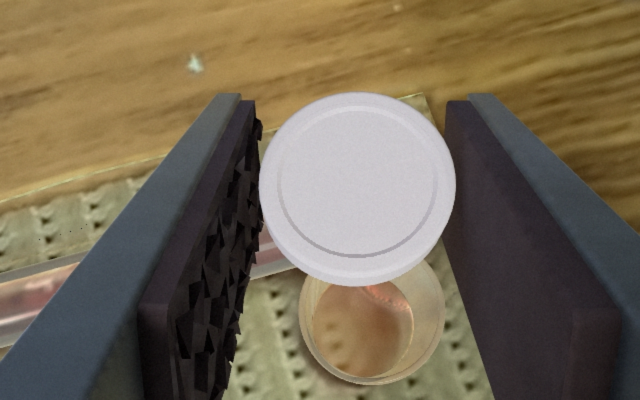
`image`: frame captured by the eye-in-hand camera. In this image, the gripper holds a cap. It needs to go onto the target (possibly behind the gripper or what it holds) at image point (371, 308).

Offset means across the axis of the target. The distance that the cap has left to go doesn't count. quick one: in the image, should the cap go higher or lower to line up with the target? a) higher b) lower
b
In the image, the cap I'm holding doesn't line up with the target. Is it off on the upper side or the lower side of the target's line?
upper
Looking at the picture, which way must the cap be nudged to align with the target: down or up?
Down
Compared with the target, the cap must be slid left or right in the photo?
Right
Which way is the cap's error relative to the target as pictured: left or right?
Left
